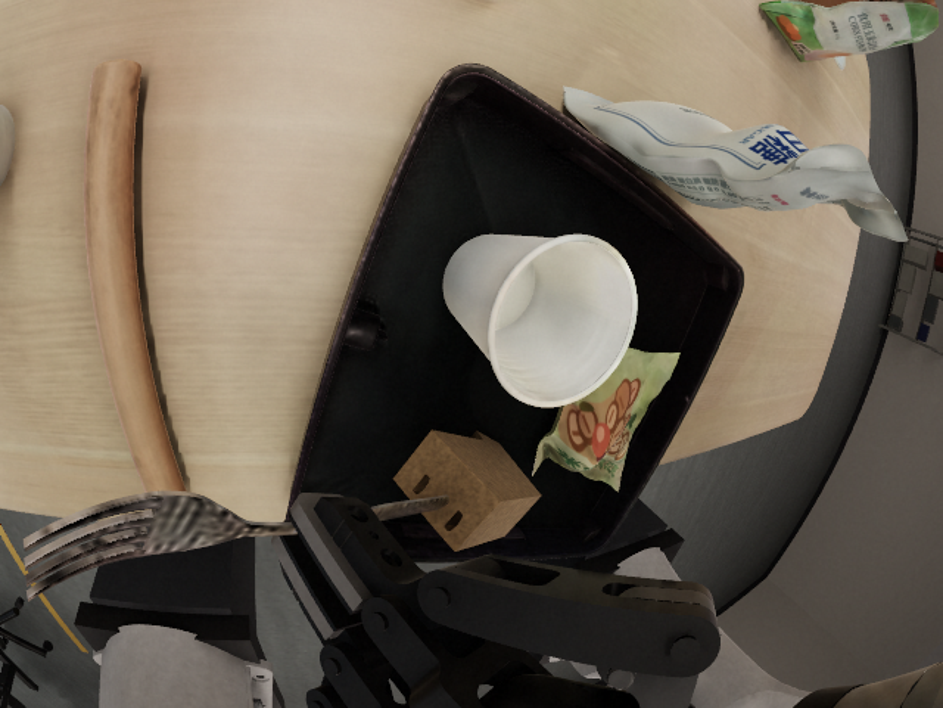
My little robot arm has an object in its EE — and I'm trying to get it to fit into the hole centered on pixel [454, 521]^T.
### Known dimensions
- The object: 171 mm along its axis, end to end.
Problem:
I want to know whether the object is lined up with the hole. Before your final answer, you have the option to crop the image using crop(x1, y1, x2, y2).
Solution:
crop(380, 420, 530, 570)
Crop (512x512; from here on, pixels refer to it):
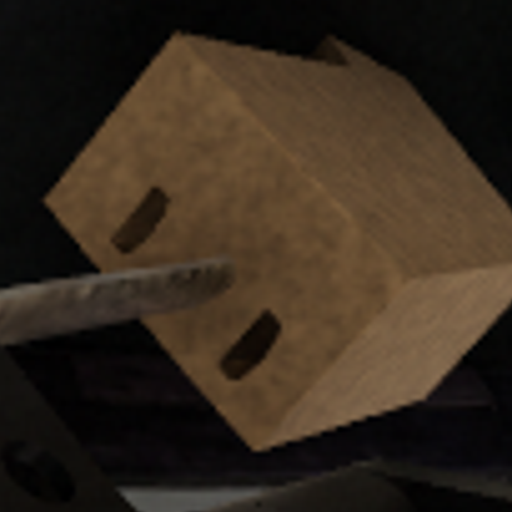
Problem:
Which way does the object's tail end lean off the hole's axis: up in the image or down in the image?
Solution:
Down
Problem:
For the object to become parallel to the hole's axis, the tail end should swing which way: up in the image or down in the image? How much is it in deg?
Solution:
3° up
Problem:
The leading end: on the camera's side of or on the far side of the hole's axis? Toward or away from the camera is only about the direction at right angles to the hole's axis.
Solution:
Far side
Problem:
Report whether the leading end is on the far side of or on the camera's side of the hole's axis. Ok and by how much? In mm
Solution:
1.8 mm to the far side
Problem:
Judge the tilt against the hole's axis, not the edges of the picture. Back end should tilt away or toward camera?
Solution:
away
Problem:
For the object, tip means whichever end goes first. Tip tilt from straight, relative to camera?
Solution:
2° away from the camera.
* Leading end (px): x=227, y=281
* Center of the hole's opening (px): x=251, y=348
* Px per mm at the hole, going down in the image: 7.0
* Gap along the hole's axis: 1.1 mm
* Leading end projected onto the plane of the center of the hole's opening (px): x=231, y=281
